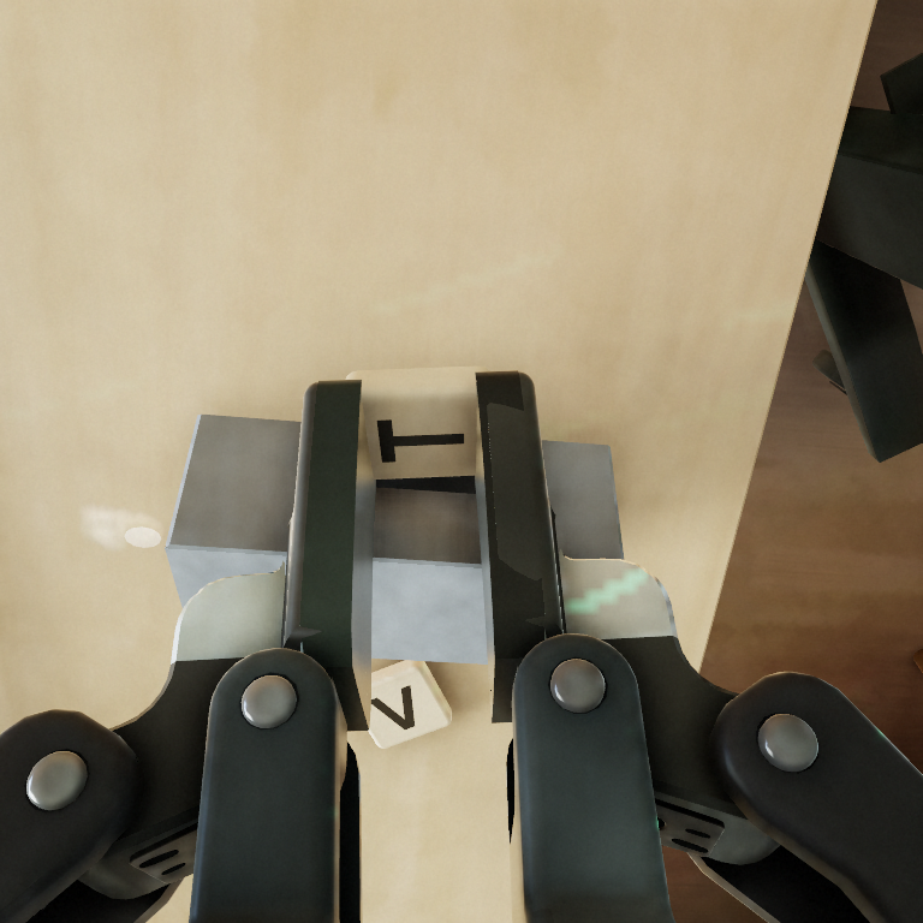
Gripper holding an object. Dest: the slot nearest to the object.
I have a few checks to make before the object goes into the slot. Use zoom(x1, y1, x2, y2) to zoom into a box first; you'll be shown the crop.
zoom(260, 360, 520, 620)
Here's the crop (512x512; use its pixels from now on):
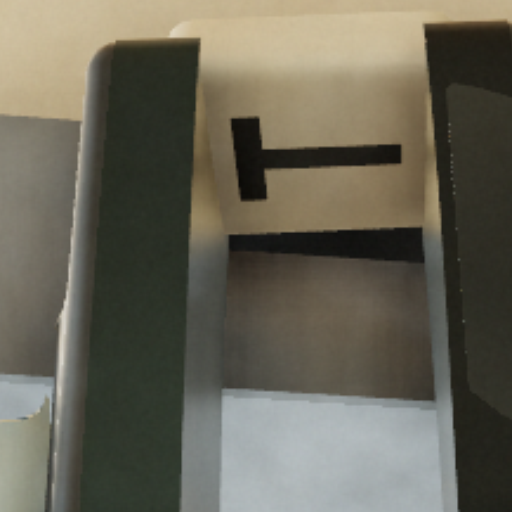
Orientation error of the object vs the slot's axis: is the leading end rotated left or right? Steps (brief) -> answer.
Leading end at [323, 213]
10 mm back along its center line: [317, 125]
If it were straight, that would be at [334, 125]
The difference has a component of 17.0 px left
At about 14.71 px/mm, that's 17.0 / 14.71 = 1.2 mm
Its back end leans asin(1.2 / 10) = 7° that way, so its leading end points right
Final answer: Right
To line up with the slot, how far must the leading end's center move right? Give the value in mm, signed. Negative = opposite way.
-1.4
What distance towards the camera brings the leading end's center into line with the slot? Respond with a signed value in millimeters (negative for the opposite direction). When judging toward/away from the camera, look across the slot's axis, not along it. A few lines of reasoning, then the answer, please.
Leading end at [323, 213], slot at [303, 217]
Gap along the axis ≈ 6.9 mm
Pushed straight in, it lands at [316, 267]
Its miss has a component of 47.6 px towards the camera
Scale that way ≈ 10.62 px/mm
Offset = 47.6 / 10.62 = 4.5 mm
Final answer: -4.5
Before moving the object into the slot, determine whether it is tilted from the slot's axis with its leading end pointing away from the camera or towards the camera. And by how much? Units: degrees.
Away, 1 deg
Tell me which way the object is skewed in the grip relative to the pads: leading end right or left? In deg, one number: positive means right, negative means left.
0
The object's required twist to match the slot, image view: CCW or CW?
CW
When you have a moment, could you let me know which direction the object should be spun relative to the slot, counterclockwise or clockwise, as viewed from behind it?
Clockwise
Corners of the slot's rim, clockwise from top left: [166, 171], [441, 192], [442, 264], [158, 244]
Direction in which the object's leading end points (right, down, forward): [0.00, 0.60, 0.80]
